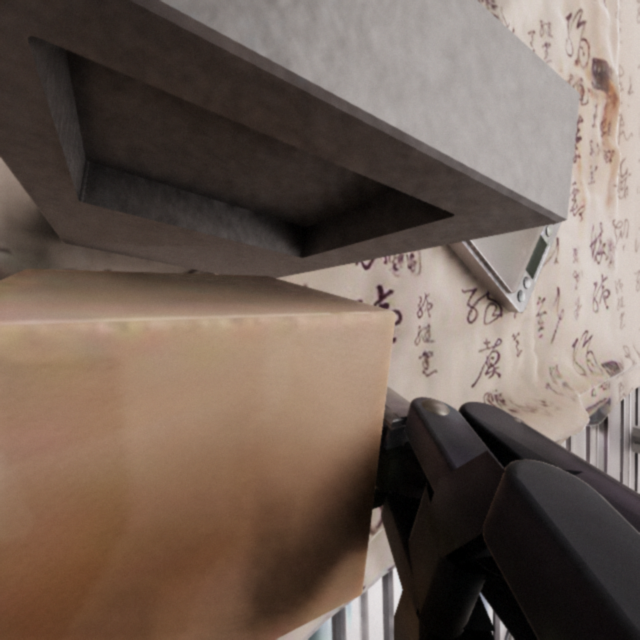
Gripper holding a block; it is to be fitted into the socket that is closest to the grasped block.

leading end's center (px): (184, 286)
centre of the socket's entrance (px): (240, 207)
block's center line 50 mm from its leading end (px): (184, 506)
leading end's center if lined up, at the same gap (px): (227, 293)
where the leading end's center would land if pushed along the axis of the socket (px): (198, 196)
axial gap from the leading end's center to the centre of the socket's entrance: 18.4 mm
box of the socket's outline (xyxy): [25, 32, 457, 258]
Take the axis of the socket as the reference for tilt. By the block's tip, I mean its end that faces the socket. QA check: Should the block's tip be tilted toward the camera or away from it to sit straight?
The tip should be tilted 12° away from the camera.
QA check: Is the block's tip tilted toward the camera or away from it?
The tip is tilted 12° toward the camera.
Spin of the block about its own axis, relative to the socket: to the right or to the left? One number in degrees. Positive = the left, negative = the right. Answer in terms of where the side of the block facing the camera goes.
-1
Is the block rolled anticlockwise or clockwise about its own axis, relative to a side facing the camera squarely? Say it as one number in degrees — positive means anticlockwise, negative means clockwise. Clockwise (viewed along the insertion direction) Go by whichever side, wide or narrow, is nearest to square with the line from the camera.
-10
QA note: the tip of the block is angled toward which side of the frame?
Left
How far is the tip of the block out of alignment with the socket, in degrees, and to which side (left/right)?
7 degrees, left
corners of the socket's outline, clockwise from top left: (25, 32), (457, 215), (302, 258), (79, 201)
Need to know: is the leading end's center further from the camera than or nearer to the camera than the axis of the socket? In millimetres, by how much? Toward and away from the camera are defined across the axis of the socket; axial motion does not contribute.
nearer, 0.4 mm
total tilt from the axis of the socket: 14°
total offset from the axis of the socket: 8.4 mm
